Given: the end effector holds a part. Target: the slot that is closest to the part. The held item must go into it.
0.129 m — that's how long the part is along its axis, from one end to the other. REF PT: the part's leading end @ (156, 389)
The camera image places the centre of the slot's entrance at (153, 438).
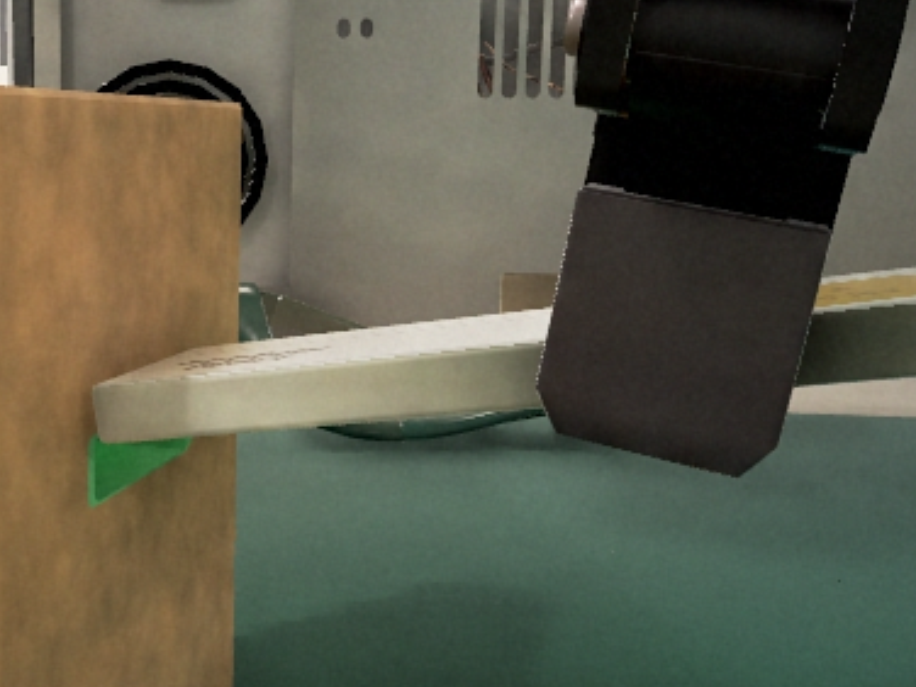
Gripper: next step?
Swing the part's back end 9 degrees down in the image and 4 degrees away from the camera, pivoting on its leading end. Move the part 5.5 mm down in the image and 6.7 mm away from the camera. Then slide it straight in.
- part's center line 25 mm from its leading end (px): (380, 366)
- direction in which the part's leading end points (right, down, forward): [-0.90, 0.11, 0.41]
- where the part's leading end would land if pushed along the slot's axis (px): (135, 387)
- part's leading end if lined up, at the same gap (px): (173, 440)
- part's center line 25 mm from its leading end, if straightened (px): (385, 408)
